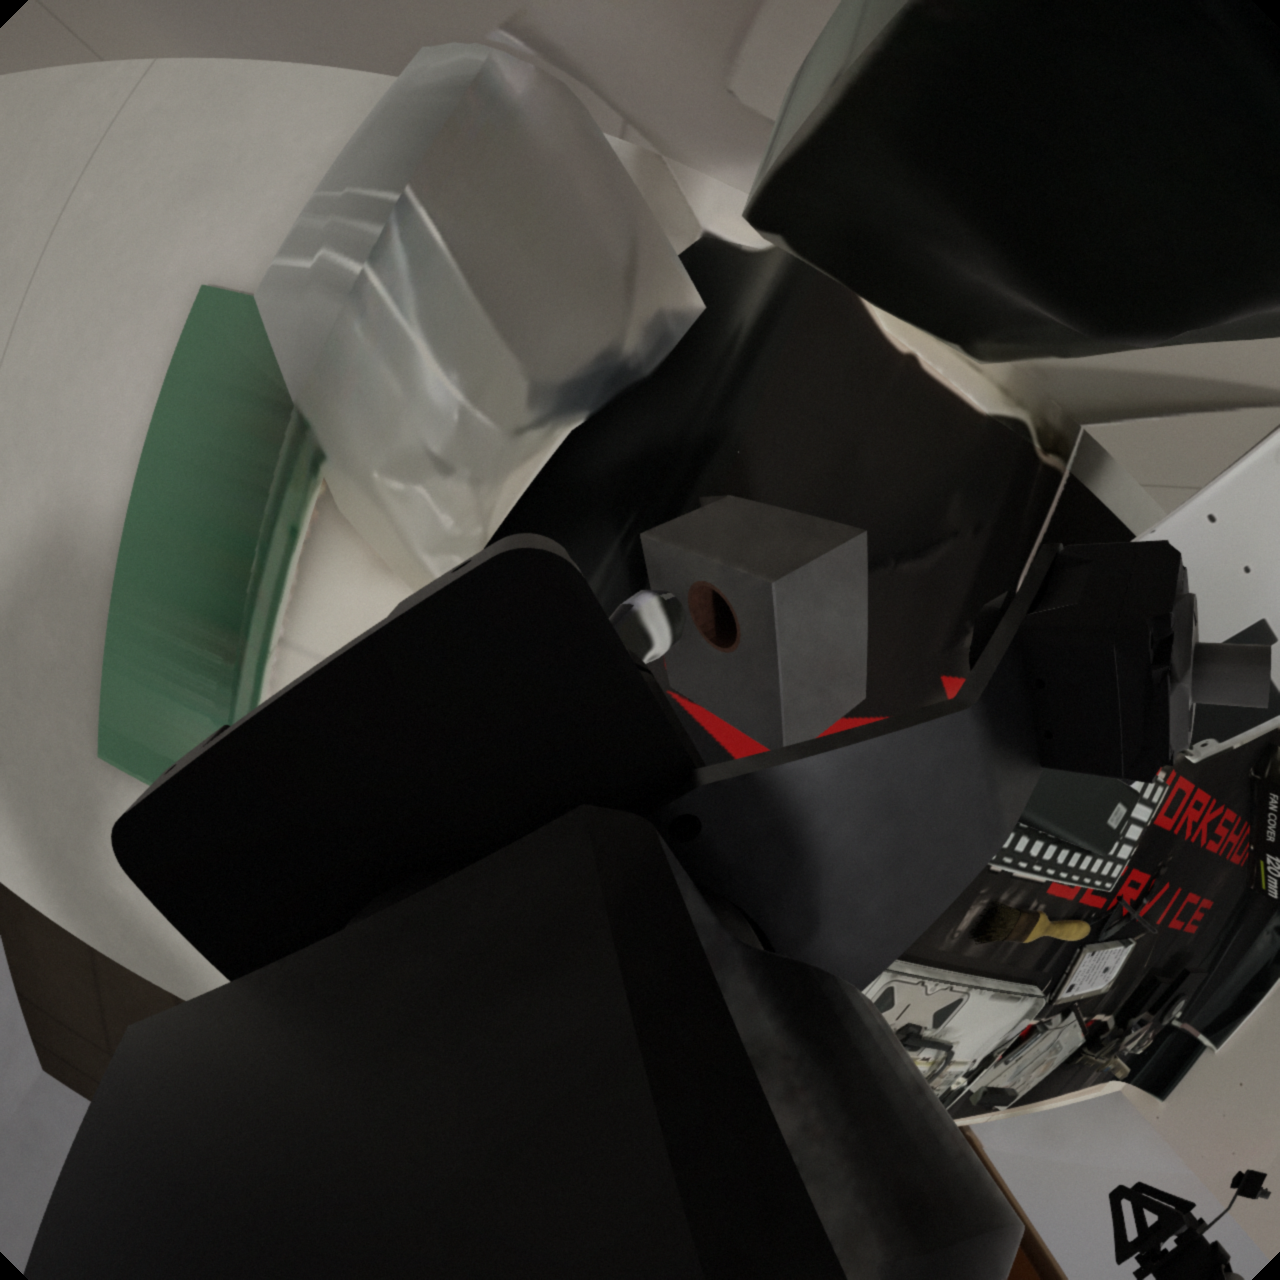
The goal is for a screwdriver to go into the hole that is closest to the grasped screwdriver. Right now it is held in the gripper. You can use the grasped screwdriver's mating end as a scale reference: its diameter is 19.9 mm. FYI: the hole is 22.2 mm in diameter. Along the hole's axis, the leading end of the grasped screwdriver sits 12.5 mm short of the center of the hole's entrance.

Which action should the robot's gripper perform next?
Swing the screwdriver's back end 9° up in the image and 6° away from the camera, pivoting on its leading end. Shift the screwdriver 9.1 mm down in the image. Then slide it straight in.
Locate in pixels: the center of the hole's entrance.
(713, 617)
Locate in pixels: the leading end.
(669, 608)
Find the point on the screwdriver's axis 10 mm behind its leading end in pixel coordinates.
(647, 625)
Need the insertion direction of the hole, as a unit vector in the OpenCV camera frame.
[0.80, -0.43, 0.42]
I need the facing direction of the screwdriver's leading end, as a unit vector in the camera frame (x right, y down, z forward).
[0.68, -0.53, 0.50]
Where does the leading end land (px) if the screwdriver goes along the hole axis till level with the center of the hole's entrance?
(699, 593)
